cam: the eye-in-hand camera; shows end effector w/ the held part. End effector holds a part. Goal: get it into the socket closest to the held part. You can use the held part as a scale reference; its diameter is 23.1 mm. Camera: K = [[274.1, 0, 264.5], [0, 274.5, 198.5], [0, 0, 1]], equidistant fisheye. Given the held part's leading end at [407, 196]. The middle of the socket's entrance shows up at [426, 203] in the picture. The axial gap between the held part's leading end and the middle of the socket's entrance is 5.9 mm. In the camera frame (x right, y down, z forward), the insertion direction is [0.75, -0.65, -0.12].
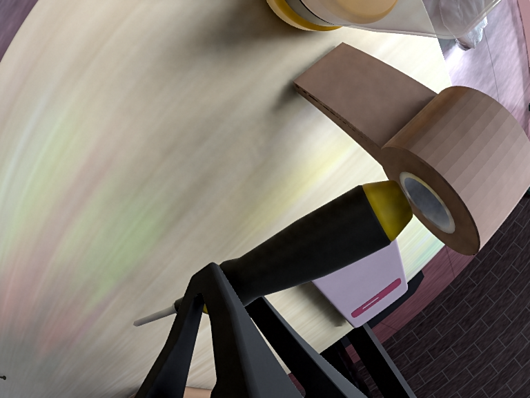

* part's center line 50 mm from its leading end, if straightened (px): [295, 292]
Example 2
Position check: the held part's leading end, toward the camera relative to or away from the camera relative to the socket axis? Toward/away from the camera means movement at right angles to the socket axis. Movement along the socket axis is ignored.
toward
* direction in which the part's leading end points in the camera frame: [0.79, -0.48, -0.39]
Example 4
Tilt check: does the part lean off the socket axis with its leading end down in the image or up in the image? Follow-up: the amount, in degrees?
down, 14 deg
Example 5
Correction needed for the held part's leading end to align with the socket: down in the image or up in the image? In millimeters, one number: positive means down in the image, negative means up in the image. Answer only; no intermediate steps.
6.6
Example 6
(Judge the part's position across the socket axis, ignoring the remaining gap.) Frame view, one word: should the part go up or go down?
down
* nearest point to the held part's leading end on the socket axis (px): [415, 214]
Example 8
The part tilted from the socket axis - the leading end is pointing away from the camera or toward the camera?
toward
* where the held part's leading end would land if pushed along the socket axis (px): [419, 184]
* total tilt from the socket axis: 19 deg
